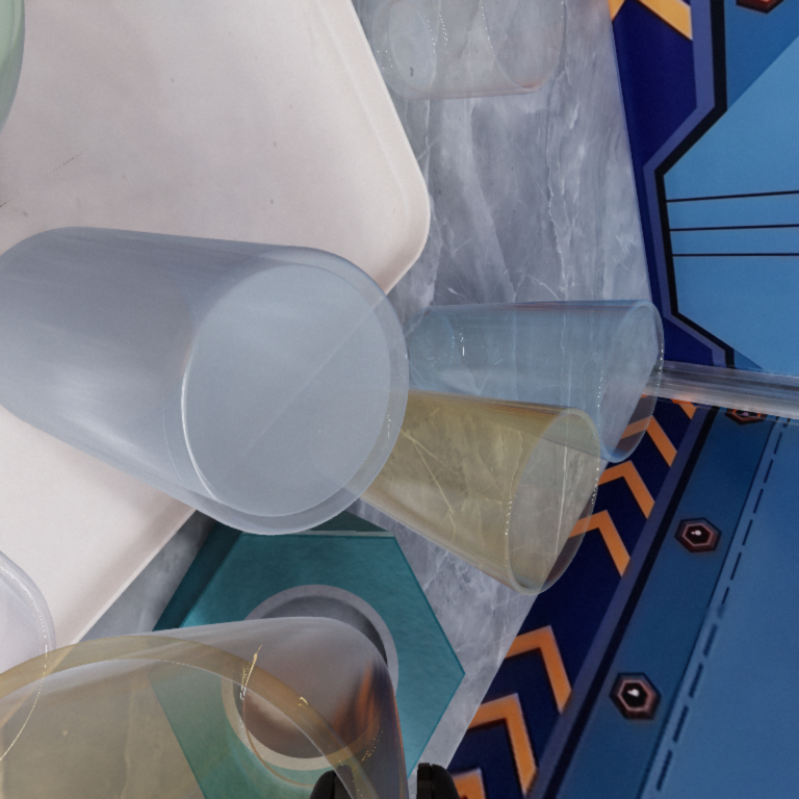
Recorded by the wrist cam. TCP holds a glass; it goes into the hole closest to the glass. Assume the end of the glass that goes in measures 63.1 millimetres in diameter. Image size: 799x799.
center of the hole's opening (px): (311, 675)
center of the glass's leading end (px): (315, 701)
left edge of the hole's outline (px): (233, 672)
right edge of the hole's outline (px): (387, 678)
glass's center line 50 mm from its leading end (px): (279, 748)
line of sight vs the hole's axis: 19°
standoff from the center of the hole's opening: 32.8 mm
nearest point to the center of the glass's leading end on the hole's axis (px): (308, 707)
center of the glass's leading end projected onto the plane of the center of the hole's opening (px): (317, 670)

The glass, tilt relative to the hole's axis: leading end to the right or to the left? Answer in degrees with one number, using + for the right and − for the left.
11

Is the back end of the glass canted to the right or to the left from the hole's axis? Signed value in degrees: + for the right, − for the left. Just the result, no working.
-11

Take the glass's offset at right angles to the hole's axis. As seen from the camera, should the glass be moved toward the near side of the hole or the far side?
far

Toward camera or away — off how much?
2.2 mm toward the camera.

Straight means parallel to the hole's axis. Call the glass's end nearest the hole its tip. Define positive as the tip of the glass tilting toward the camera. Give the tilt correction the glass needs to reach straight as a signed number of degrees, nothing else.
7

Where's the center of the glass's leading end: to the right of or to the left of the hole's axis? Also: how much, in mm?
right, 2.5 mm

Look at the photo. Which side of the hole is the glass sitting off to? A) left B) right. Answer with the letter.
B
